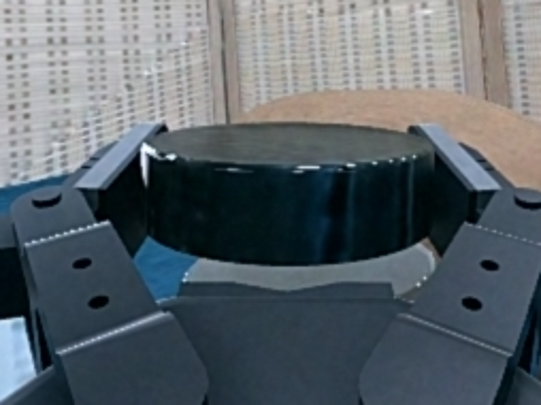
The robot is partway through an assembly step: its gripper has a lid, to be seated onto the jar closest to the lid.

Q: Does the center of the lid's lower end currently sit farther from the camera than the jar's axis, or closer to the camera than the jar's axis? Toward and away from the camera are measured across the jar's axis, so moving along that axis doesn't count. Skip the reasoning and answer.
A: closer
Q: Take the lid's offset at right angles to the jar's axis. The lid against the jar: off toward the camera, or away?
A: toward the camera
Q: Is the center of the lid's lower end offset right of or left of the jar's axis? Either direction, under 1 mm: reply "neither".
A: left
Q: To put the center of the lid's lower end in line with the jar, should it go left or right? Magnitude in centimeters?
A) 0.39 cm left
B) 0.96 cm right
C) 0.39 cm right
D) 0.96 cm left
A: C
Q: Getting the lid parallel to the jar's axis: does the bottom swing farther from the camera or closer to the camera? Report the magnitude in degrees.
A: closer, 1.2°
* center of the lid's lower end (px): [287, 214]
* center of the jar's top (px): [308, 261]
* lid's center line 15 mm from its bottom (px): [287, 148]
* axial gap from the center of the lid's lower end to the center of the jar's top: 1.18 cm
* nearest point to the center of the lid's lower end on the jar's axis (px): [303, 210]
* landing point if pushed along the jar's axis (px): [291, 267]
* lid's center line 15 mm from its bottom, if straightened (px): [281, 148]
